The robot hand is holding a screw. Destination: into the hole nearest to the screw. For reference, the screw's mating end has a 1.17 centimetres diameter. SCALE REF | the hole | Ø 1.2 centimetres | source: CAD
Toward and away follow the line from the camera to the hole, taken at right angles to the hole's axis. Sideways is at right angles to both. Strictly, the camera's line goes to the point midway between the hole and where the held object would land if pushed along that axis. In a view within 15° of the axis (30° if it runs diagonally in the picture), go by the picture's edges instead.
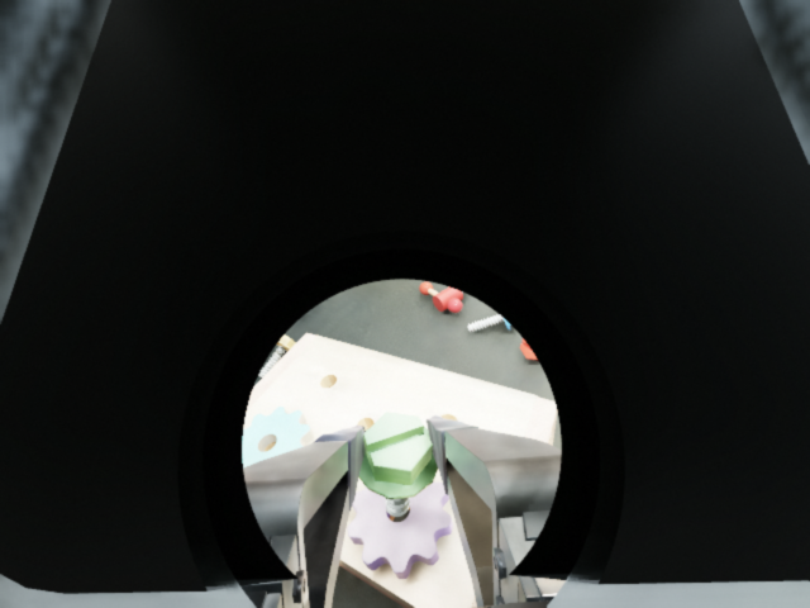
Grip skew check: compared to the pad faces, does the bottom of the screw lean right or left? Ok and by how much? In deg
Left, 2°

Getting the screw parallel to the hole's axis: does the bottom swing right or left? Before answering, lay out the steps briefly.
Bottom at (396, 505)
50 mm back along its center line: (396, 450)
If it were straight, that would be at (372, 451)
The difference has a component of 22.6 px right
At about 2.51 px/mm, that's 22.6 / 2.51 = 9.0 mm
Its tail end leans asin(9.0 / 50) = 10° that way, so its bottom points left
Final answer: Right
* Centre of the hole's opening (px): (398, 509)
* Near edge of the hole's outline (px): (403, 520)
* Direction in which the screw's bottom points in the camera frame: [-0.01, 0.79, 0.61]
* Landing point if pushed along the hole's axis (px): (397, 509)
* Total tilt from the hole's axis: 11°
